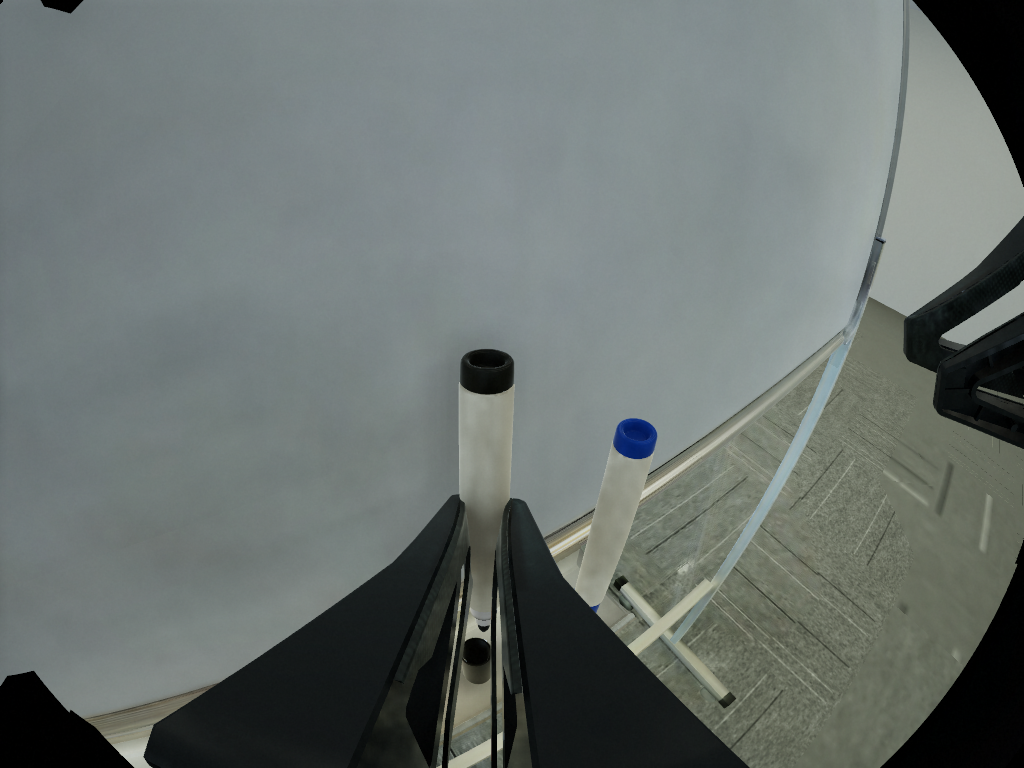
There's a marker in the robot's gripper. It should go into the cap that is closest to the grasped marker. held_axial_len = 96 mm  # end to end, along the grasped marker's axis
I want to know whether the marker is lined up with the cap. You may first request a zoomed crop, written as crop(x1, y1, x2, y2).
crop(400, 570, 530, 700)
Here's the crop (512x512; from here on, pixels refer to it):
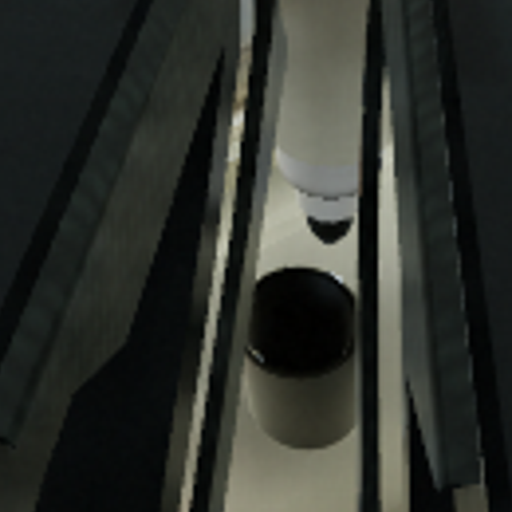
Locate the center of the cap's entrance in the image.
(298, 320)
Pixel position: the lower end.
(329, 237)
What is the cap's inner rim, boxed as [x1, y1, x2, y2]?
[243, 272, 353, 369]
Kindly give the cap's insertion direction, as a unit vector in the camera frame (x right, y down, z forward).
[-0.04, 0.82, 0.57]
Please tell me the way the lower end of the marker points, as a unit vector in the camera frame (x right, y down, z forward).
[-0.05, 0.88, 0.48]
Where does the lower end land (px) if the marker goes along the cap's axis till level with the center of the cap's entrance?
(330, 249)
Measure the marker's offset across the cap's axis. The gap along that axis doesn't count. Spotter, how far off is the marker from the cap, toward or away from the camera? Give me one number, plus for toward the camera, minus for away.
-7 mm
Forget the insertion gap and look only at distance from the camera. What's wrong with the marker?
Too far from the camera.
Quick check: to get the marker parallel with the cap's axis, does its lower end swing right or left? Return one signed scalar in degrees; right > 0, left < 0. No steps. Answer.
0.8
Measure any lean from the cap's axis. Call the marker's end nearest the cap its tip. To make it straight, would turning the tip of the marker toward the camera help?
No
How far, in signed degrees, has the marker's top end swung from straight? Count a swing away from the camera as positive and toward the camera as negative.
+5.8°
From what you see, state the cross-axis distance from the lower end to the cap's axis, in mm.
7
